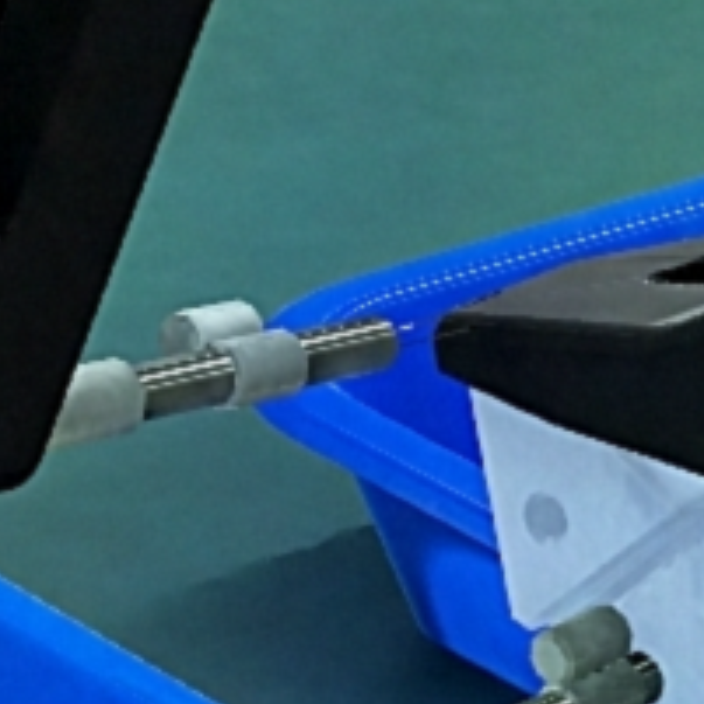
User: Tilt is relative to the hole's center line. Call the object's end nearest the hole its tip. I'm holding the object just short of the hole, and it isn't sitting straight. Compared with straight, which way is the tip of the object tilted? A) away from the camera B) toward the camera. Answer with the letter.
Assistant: A
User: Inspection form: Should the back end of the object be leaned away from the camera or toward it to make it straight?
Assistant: The back end should be leaned 3° away from the camera.
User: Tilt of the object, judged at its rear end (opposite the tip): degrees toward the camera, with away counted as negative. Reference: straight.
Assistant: 3°
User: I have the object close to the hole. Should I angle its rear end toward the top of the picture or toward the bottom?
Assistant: Bottom
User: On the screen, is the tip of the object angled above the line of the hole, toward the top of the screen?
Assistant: No
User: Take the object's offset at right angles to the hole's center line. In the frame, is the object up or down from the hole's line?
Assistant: It's up from the line in the frame.
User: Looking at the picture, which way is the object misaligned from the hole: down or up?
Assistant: Up
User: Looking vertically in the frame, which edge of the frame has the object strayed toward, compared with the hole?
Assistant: The top edge
